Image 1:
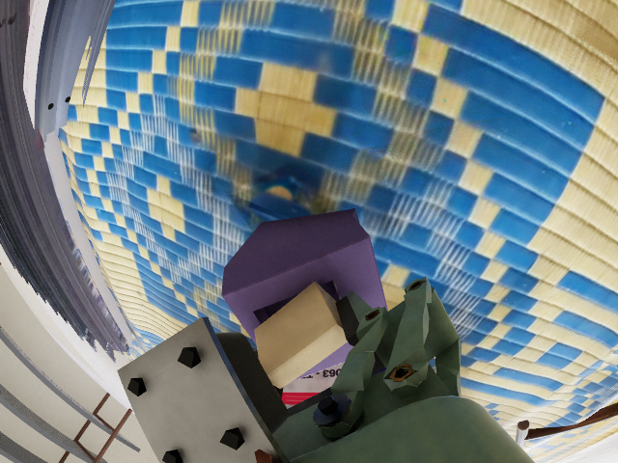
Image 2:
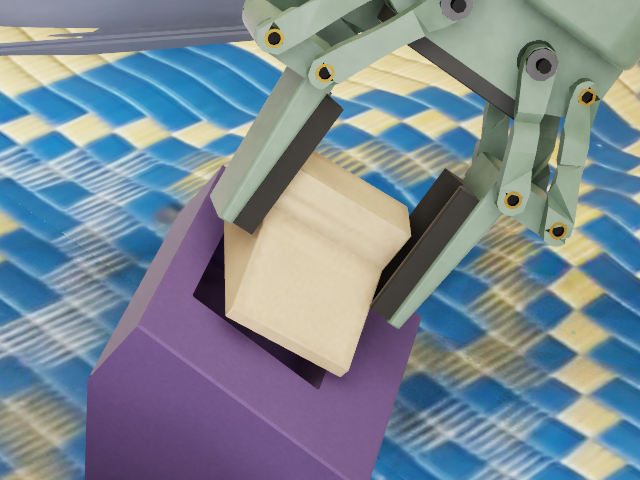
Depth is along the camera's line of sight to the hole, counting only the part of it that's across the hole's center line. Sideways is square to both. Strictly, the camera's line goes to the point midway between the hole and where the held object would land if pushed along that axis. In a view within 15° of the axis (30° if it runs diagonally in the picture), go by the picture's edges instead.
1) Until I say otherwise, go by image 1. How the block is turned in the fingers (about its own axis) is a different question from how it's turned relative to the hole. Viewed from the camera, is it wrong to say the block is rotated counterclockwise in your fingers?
No

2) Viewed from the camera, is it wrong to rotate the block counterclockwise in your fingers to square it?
Yes

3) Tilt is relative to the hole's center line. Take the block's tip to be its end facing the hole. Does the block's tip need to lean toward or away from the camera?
It needs to lean toward the camera.

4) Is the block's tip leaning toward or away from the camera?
It's leaning away from the camera.

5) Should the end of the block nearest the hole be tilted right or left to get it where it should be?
right

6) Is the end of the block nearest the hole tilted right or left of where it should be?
left

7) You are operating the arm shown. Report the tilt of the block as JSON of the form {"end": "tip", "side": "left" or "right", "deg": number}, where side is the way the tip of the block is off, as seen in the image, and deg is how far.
{"end": "tip", "side": "left", "deg": 3}

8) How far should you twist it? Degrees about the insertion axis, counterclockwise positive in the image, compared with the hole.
-19

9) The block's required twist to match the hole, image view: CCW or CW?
CW

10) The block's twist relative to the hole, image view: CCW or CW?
CCW
